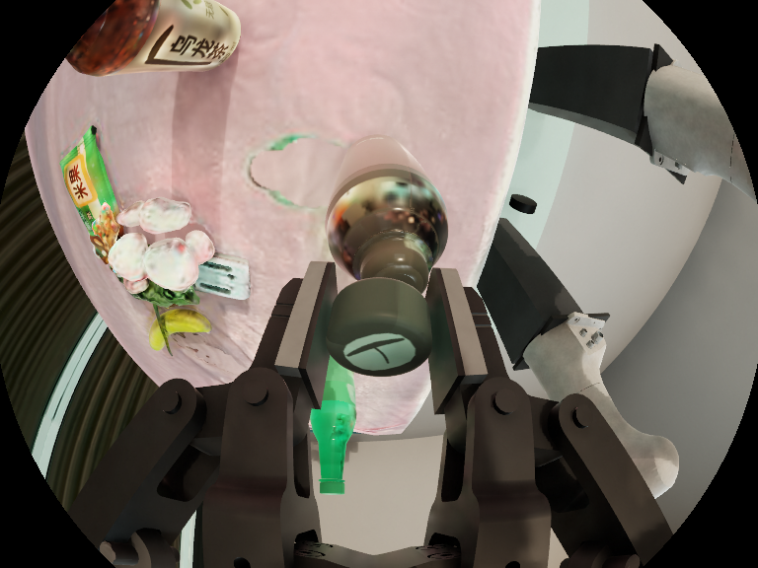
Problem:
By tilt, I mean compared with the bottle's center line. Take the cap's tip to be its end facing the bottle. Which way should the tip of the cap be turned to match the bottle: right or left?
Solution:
Left
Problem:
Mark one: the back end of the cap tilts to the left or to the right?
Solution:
left
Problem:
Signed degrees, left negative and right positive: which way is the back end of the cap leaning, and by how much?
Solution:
-5°
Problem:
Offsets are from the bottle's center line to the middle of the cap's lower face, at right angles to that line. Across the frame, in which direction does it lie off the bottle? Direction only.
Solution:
left
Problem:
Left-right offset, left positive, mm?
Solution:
6 mm
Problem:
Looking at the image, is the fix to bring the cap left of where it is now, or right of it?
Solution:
The fix is to bring it right.
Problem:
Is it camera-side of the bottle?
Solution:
Yes.
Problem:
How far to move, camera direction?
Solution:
6 mm away from the camera.
